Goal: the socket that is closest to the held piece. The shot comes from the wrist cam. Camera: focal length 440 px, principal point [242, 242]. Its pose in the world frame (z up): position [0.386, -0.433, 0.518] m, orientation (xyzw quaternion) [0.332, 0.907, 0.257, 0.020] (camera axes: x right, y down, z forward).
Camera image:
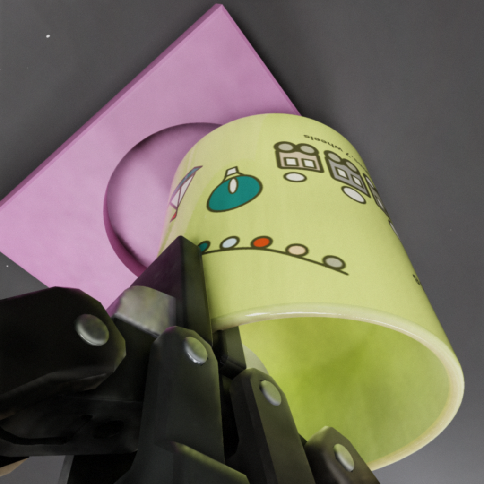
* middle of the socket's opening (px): [201, 218]
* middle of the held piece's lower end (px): [269, 205]
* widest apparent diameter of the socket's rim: 192 px
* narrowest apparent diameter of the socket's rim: 172 px
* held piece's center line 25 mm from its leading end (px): [273, 243]
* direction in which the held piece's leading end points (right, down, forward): [-0.02, -0.64, 0.77]
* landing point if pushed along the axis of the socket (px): [265, 195]
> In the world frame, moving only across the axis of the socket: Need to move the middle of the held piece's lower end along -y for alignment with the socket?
yes
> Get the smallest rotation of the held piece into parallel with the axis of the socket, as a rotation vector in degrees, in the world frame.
[5, -12, 0]
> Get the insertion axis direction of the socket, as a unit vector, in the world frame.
[0.00, 0.00, -1.00]
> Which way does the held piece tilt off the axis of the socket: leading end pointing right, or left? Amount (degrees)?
9 degrees right
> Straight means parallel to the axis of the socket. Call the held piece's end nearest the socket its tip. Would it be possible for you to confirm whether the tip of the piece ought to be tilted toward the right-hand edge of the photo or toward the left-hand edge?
It ought to be tilted toward the left-hand edge.
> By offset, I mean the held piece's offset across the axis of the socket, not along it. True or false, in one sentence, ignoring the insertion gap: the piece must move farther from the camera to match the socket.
True, it must move farther from the camera.
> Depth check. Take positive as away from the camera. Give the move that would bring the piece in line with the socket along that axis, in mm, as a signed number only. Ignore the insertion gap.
+2.1
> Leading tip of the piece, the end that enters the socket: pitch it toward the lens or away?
Away
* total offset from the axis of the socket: 30.0 mm
